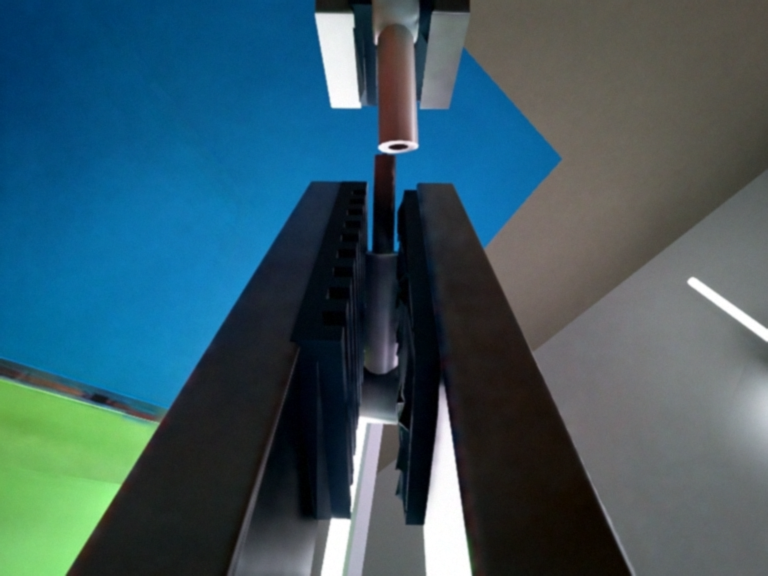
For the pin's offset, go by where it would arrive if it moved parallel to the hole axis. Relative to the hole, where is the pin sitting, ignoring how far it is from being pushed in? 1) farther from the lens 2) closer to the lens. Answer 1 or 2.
2
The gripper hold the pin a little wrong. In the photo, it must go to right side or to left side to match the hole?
Right side
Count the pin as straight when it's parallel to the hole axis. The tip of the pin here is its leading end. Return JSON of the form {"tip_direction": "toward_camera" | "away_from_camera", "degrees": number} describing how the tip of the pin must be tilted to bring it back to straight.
{"tip_direction": "away_from_camera", "degrees": 13}
